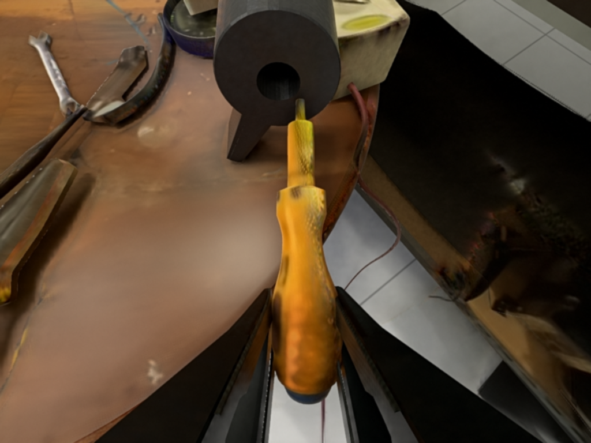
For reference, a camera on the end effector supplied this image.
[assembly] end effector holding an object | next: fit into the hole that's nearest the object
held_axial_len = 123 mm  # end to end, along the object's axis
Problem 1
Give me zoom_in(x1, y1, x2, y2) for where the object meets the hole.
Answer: zoom_in(190, 30, 380, 220)
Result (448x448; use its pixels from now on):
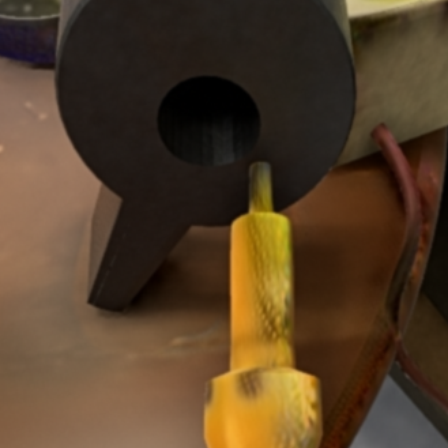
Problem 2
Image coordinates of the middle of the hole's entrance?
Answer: (209,127)
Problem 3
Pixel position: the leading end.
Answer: (260,168)
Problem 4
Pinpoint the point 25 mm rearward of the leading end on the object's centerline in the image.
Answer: (263,301)
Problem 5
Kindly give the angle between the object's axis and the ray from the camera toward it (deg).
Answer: 59
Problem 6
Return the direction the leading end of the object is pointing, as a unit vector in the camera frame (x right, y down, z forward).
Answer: [-0.02, -1.00, 0.03]
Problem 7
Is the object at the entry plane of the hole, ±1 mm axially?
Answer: yes
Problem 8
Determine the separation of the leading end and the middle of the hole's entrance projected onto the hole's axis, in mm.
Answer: 0.7
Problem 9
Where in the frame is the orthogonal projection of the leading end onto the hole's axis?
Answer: (209,130)
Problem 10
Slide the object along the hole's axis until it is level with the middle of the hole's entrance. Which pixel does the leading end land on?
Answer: (260,165)
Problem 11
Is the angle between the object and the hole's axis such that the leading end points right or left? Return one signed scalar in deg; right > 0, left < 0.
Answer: 1
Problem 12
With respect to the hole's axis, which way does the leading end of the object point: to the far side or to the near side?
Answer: near side
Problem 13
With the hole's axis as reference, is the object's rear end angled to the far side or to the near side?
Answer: far side
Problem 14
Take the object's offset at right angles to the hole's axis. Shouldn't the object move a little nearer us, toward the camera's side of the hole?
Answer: Yes
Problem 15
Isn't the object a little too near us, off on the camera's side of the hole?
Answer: No
